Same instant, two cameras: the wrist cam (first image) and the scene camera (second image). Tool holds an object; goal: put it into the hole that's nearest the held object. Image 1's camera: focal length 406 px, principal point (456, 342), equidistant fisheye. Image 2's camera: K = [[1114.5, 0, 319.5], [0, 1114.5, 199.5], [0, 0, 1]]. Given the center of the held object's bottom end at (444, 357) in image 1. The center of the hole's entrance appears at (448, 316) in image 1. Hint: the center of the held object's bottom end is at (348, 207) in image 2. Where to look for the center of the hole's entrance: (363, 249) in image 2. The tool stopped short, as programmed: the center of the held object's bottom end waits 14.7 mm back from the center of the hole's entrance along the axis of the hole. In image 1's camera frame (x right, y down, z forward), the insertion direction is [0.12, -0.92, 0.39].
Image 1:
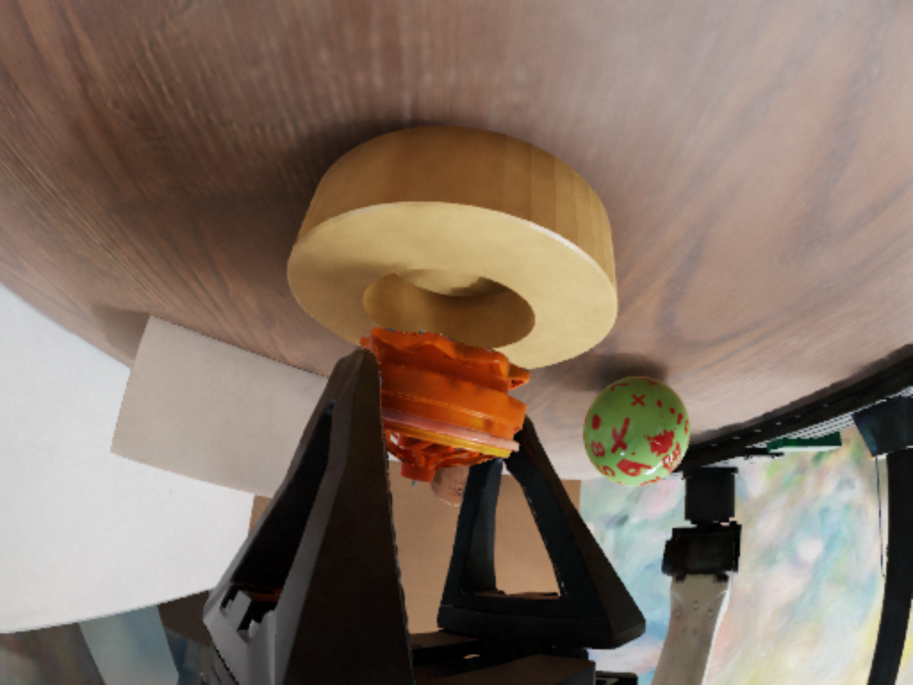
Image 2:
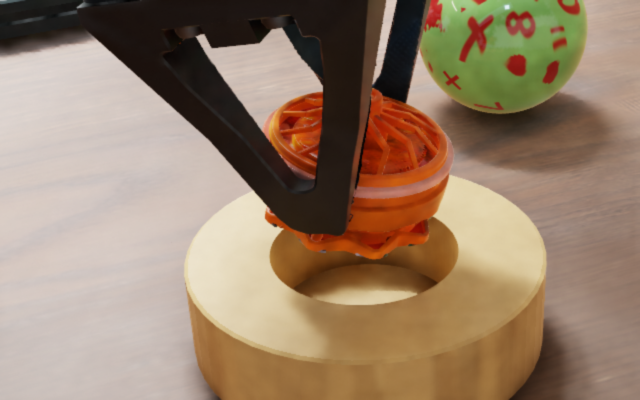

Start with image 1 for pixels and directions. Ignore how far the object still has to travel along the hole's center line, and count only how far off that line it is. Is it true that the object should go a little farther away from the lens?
Yes
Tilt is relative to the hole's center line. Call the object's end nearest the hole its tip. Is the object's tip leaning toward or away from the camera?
It's leaning toward the camera.
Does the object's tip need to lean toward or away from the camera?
It needs to lean away from the camera.
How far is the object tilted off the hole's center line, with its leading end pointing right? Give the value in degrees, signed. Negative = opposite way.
6
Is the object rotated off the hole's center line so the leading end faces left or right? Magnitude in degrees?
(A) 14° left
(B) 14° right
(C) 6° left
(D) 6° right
D
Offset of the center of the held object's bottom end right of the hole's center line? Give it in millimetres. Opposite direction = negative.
0.6
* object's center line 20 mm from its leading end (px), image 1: (428, 424)
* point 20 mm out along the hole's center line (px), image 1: (439, 378)
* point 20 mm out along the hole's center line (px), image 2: (360, 189)
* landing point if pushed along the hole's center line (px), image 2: (350, 251)
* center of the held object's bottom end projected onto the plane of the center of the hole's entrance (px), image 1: (451, 311)
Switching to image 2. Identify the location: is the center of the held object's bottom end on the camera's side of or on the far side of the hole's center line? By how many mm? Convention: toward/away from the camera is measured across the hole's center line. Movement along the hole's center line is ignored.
0.6 mm to the camera's side
